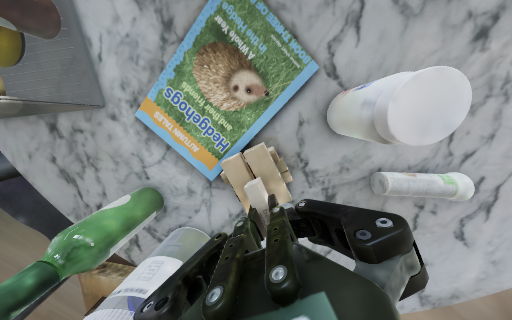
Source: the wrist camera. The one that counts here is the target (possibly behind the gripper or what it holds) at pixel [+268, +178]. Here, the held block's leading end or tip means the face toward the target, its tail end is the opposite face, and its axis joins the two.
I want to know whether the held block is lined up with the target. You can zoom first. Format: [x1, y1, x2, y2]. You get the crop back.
[180, 100, 360, 280]
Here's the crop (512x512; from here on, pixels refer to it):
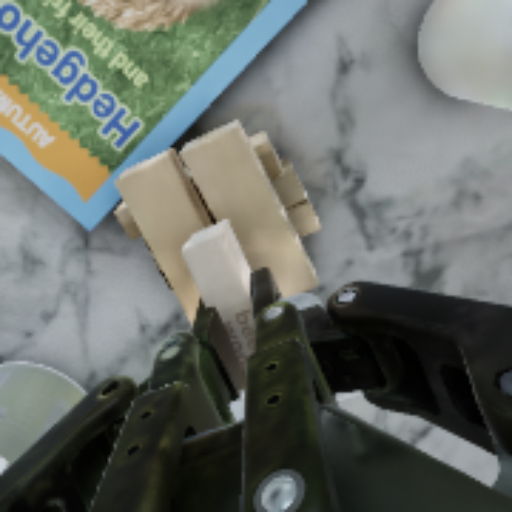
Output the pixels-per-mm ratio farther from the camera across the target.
2.3
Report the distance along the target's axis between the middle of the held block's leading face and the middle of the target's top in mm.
Hard to tell from this far: roughly 2 to 20 mm. A closer look would help.
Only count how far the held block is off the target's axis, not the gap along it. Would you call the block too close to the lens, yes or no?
No
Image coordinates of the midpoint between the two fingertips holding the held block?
(245, 303)
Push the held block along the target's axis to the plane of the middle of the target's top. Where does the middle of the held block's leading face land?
(249, 291)
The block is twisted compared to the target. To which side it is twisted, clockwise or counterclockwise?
Clockwise
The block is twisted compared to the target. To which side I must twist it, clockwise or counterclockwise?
Counterclockwise
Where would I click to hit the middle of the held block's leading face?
(249, 315)
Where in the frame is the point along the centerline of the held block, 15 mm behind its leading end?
(247, 332)
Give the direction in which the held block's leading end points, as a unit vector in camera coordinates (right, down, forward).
[0.12, -0.05, 0.99]
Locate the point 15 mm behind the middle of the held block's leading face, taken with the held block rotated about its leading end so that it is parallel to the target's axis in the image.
(249, 341)
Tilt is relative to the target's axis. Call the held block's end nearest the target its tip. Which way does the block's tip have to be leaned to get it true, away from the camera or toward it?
Toward
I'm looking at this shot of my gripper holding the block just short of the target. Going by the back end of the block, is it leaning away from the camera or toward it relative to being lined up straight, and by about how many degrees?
Toward the camera, 13°
